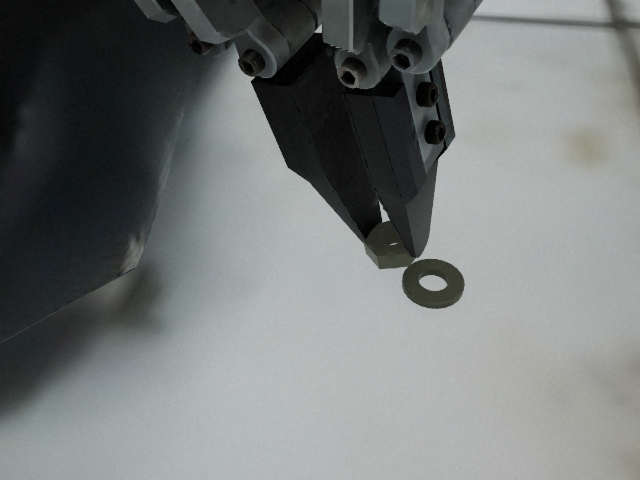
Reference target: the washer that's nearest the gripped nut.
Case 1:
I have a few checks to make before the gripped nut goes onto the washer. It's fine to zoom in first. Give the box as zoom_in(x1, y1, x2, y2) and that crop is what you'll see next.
zoom_in(270, 180, 490, 400)
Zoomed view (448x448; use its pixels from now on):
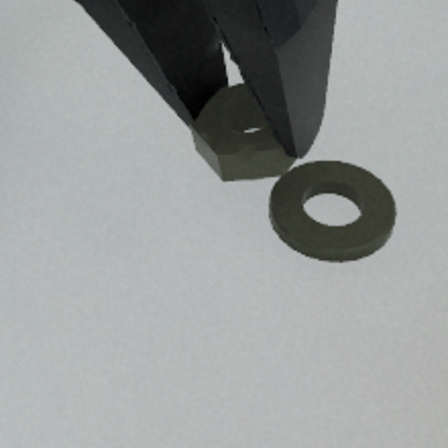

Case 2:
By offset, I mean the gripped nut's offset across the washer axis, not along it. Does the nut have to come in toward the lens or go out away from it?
in

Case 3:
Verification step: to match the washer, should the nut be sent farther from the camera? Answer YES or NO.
NO
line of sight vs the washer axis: 43°

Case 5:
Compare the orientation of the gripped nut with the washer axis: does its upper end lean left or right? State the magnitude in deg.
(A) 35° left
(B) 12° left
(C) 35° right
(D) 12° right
B

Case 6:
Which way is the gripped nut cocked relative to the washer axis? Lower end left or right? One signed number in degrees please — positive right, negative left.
12
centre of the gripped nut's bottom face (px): (255, 148)
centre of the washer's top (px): (332, 203)
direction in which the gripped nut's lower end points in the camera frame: [0.23, 0.75, 0.63]
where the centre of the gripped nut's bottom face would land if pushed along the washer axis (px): (252, 186)
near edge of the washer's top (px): (329, 250)
